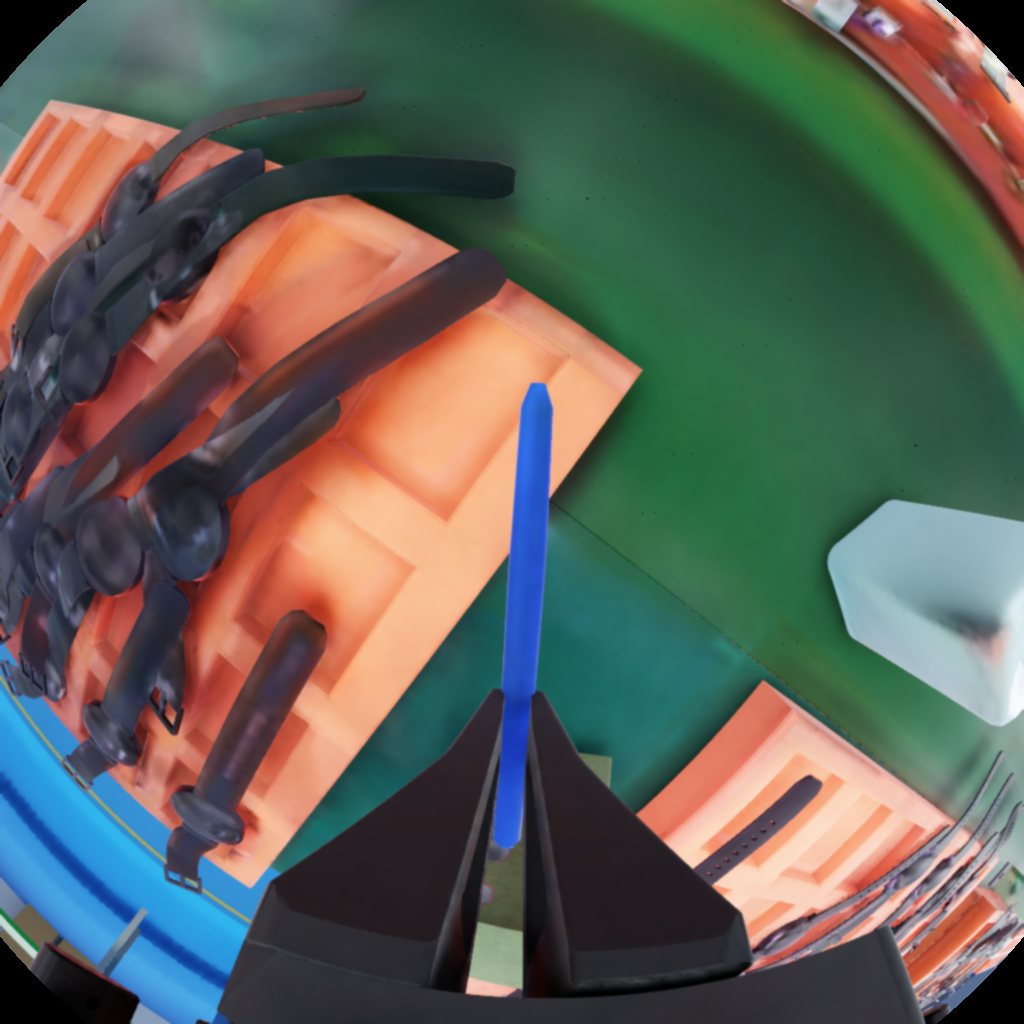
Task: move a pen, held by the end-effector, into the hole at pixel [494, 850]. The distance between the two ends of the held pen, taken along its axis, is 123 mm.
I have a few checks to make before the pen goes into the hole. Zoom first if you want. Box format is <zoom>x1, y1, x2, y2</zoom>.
<zoom>400, 760, 570, 930</zoom>
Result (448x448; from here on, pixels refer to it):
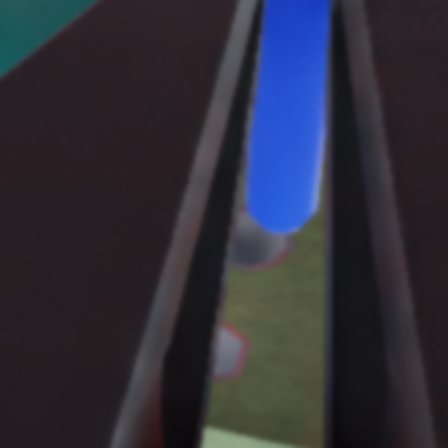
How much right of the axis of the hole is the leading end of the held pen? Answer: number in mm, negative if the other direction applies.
3.4
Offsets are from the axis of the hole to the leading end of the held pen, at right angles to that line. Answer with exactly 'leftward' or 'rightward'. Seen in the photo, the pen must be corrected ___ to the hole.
leftward
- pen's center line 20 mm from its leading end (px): (289, 96)
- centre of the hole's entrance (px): (247, 238)
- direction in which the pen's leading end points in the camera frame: [-0.06, 0.99, 0.15]
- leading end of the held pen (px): (279, 216)
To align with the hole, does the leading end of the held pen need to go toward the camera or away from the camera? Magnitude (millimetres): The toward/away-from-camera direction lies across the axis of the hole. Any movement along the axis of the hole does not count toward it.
9.2 mm away
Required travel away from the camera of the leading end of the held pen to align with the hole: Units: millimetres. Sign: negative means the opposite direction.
9.2
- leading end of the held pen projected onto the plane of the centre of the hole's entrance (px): (271, 294)
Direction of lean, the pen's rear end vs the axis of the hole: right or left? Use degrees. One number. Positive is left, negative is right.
1.0
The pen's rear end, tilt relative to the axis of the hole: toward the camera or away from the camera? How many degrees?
1.5 degrees toward
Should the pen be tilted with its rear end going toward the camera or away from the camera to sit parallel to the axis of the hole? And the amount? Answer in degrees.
1.5 degrees away
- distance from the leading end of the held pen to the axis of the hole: 9.8 mm
